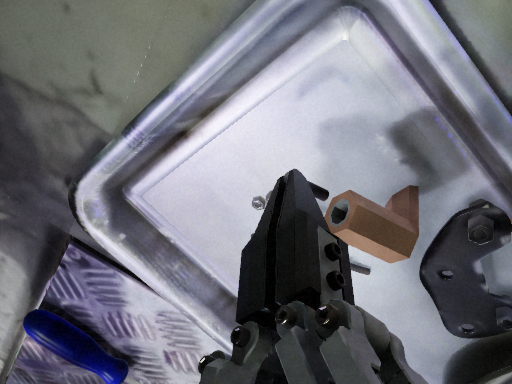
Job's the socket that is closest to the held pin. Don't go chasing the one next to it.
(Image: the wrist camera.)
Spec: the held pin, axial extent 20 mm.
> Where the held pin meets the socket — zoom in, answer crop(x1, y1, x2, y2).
crop(270, 160, 370, 260)
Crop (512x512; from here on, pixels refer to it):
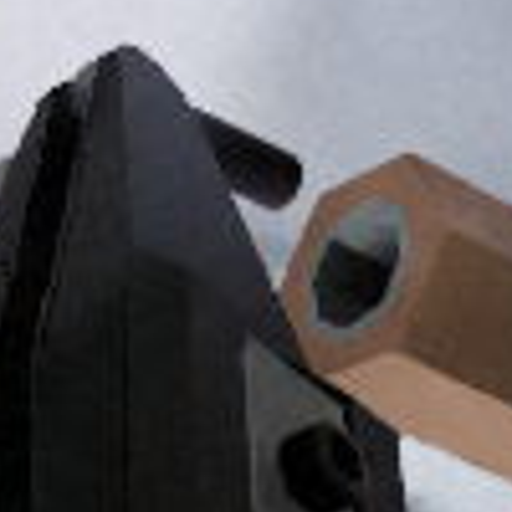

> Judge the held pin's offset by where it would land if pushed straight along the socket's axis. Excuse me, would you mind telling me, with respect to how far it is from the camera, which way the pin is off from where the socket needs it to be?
Too far from the camera

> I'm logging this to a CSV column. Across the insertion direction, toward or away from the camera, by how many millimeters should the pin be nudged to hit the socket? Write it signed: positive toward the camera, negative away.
3

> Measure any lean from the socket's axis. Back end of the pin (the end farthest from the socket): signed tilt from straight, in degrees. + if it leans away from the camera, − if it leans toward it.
-4°
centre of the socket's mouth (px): [355, 269]
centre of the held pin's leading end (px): [283, 183]
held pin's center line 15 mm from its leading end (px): [135, 112]
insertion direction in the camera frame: [0.82, 0.38, 0.43]
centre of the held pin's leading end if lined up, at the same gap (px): [285, 234]
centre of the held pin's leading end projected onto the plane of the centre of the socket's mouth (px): [352, 218]
